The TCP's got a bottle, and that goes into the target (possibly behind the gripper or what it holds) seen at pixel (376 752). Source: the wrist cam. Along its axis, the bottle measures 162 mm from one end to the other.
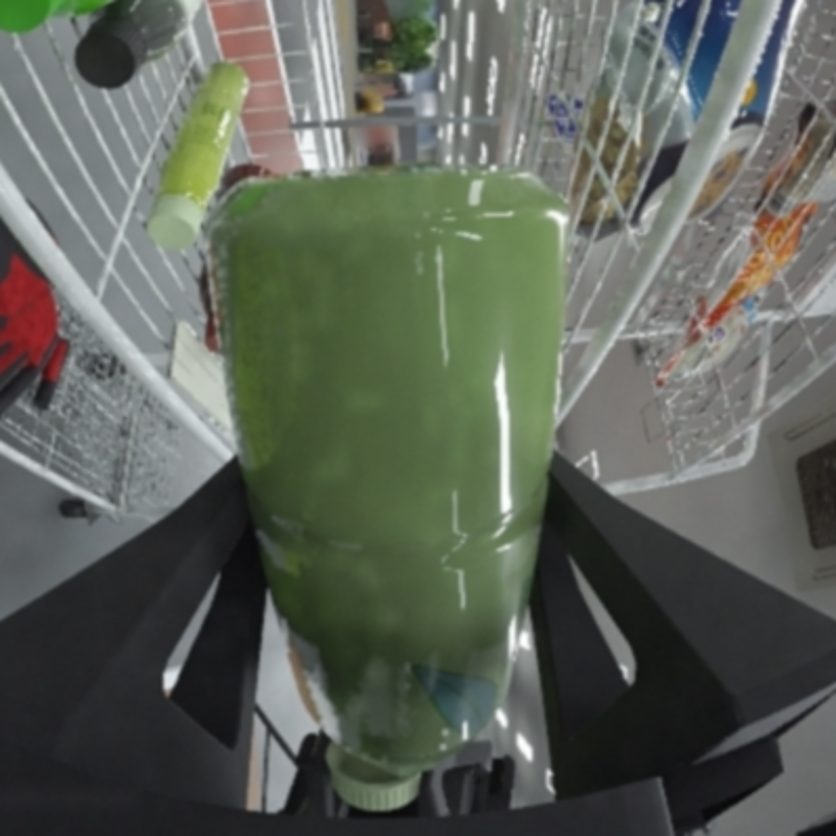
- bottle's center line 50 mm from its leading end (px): (403, 661)
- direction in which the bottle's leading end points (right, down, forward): [0.05, 0.96, 0.28]
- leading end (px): (405, 741)
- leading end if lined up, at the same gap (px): (375, 741)

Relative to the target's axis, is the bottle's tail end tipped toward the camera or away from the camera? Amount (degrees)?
toward, 15°

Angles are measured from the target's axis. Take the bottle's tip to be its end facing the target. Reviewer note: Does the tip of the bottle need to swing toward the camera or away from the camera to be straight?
The tip needs to swing 15° toward the camera.

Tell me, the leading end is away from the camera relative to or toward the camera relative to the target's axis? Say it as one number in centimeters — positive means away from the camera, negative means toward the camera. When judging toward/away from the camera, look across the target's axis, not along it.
-0.1
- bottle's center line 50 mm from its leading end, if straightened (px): (400, 626)
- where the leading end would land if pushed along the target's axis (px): (405, 752)
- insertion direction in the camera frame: [0.05, 1.00, 0.02]
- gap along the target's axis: 0.6 cm
